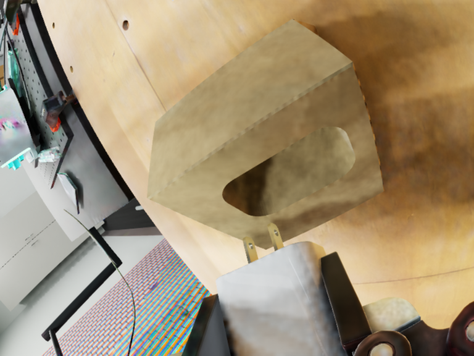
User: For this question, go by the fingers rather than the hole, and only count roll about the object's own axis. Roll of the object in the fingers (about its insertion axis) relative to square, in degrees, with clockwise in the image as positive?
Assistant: -12.5°

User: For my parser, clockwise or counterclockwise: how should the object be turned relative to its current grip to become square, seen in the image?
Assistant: clockwise

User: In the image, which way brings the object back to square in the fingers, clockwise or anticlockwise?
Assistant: clockwise

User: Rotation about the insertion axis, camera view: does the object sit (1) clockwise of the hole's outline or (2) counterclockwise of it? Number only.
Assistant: 2

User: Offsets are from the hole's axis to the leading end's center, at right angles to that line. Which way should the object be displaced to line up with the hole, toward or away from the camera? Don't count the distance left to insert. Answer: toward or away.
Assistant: toward

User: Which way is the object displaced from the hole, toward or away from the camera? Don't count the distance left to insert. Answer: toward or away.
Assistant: away

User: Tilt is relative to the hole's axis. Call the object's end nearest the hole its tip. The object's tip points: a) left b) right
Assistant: a

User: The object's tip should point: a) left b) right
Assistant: b

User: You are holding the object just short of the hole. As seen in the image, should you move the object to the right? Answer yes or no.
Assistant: Yes

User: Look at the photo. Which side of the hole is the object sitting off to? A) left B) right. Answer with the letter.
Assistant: A

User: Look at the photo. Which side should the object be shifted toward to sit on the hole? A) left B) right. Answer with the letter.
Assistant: B
